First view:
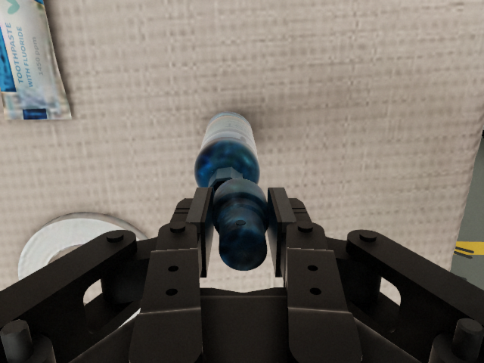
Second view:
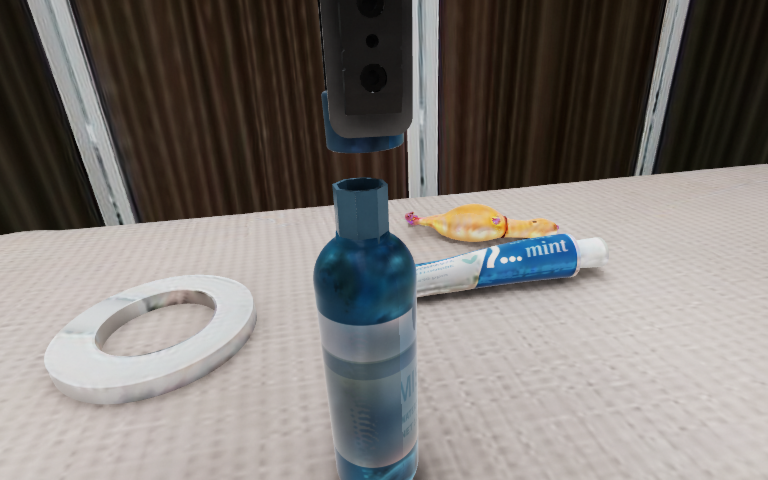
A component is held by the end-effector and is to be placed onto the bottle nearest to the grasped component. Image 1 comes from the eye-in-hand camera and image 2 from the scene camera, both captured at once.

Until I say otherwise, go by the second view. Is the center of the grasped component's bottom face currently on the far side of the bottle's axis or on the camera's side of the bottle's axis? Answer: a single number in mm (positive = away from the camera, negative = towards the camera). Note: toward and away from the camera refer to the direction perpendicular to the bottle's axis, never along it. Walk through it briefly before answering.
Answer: The second view: leading end at (365, 145), bottle at (359, 183)
The first view: leading end at (240, 202), bottle at (225, 195)
Let g be the gap along the axis, d the offset away from the second view's camera, and s the offset to the right in the second view
s ≈ 2.8 mm
In the second view it looks 11.7 mm out along the axis: 0.96 g + 0.27 d = 11.7
In the first view it looks 6.7 mm across the axis (right is positive): -1.0 d + 0.01 s = 6.7
Solving: g = 14.1 mm, d = -6.7 mm
=> -6.7
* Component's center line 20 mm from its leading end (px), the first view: (240, 222)
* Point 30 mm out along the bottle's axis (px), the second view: (353, 90)
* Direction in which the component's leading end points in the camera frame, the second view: [0.05, 0.92, 0.39]
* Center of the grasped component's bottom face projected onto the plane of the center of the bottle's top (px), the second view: (368, 189)
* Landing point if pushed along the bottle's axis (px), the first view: (239, 191)
